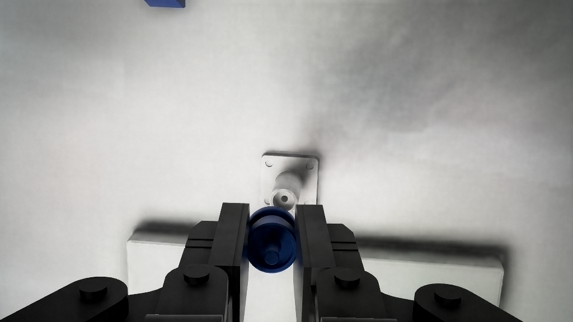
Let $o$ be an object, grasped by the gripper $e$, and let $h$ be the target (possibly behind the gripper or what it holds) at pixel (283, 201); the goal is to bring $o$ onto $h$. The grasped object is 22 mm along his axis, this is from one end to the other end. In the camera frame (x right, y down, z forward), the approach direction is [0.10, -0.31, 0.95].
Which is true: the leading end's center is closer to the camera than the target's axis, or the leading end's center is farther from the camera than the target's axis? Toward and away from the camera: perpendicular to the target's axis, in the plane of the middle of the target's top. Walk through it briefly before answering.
Leading end at (271, 231), target at (283, 201)
Gap along the axis ≈ 13.8 mm
Pushed straight on, it lands at (277, 211)
Its miss has a component of 11.3 px farther from the camera
Scale that way ≈ 3.22 px/mm
Offset = 11.3 / 3.22 = 3.5 mm
Answer: farther

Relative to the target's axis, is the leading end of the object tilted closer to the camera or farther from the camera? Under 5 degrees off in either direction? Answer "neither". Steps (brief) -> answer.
If it were straight, the object would be seen about 25° from end-on
It's seen about 17° from end-on
Its back end leans 25 - 17 = 8° closer to the camera, so its leading end points farther from the camera
Answer: farther

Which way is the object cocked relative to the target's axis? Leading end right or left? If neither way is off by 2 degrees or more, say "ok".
left
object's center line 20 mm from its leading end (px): (271, 255)
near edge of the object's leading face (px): (278, 206)
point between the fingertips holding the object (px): (271, 250)
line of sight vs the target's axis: 22 degrees
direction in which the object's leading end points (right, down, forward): [-0.02, -0.19, 0.98]
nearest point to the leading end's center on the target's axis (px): (278, 220)
